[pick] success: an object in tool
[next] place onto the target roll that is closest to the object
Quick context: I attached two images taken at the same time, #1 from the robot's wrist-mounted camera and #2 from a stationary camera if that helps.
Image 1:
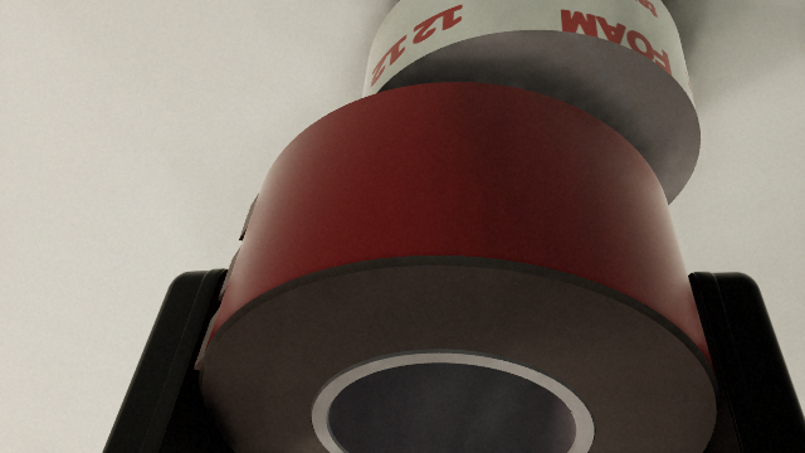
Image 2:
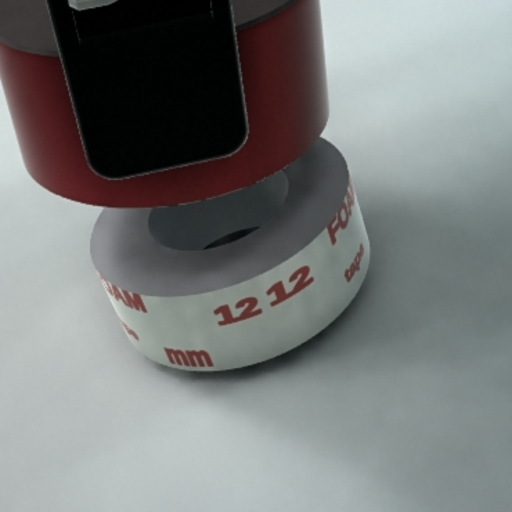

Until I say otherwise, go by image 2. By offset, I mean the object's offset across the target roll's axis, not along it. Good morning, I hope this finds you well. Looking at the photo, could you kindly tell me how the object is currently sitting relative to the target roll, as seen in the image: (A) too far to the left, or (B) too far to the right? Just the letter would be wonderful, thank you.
A
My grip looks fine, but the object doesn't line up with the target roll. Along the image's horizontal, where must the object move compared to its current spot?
To the right of it.
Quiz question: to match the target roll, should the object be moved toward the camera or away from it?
Toward it
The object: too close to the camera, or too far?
Too far
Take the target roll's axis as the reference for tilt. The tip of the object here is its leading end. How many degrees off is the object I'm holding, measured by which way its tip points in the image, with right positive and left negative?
-9°
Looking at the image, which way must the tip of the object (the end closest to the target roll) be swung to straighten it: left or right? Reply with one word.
right
